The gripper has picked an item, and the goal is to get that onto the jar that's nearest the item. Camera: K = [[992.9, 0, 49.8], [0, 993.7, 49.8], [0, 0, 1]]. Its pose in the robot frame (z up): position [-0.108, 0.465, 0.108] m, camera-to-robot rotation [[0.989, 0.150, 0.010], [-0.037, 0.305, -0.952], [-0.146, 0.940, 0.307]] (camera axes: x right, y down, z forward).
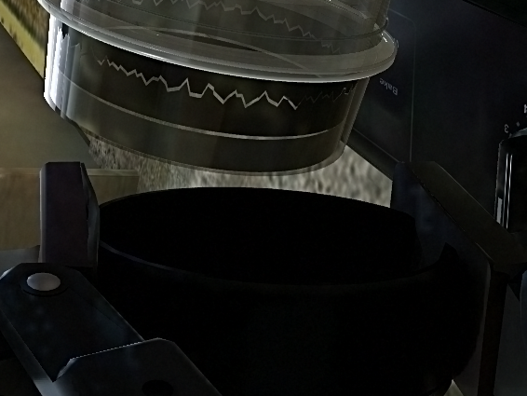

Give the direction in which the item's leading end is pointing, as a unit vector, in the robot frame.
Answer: [-0.14, -0.22, -0.97]

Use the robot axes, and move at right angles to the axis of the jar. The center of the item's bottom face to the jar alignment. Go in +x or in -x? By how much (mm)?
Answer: 11.2 mm -x

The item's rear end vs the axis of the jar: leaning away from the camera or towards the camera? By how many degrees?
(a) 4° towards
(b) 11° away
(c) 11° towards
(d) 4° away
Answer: c

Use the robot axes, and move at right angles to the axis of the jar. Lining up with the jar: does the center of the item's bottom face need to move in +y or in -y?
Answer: -y

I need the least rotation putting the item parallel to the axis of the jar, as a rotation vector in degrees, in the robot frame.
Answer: [13, -8, 0]

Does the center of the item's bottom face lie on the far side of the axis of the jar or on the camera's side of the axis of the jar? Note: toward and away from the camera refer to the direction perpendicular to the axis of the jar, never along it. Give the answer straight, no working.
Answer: Camera's side

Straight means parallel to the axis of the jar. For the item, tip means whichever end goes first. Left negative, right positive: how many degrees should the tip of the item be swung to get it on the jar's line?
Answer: 11°
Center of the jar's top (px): (191, 108)
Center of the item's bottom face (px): (261, 227)
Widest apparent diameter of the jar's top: 307 px
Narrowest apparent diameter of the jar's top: 104 px
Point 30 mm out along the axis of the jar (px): (158, 271)
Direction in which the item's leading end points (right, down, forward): [0.01, -1.00, -0.09]
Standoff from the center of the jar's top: 11.4 mm
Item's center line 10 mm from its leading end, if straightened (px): (247, 285)
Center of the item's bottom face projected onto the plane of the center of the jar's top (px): (278, 157)
